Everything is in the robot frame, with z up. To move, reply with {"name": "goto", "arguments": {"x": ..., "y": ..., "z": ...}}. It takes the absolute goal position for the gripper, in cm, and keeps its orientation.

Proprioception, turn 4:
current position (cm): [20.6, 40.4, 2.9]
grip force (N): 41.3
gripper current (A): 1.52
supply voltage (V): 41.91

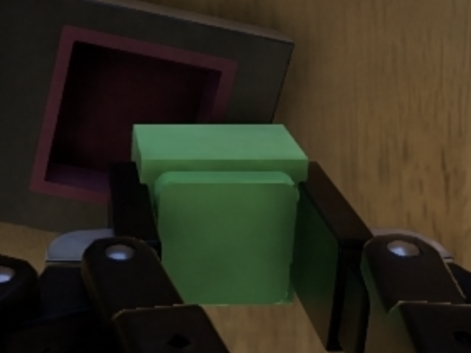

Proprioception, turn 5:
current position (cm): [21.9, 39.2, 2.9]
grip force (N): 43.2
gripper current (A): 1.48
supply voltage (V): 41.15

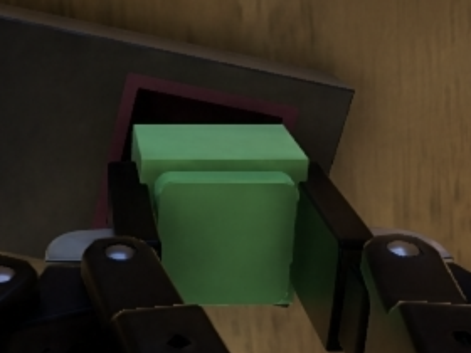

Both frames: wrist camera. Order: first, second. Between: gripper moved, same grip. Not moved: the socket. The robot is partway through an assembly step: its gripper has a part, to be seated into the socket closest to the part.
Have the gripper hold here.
{"name": "goto", "arguments": {"x": 21.9, "y": 39.2, "z": 2.9}}
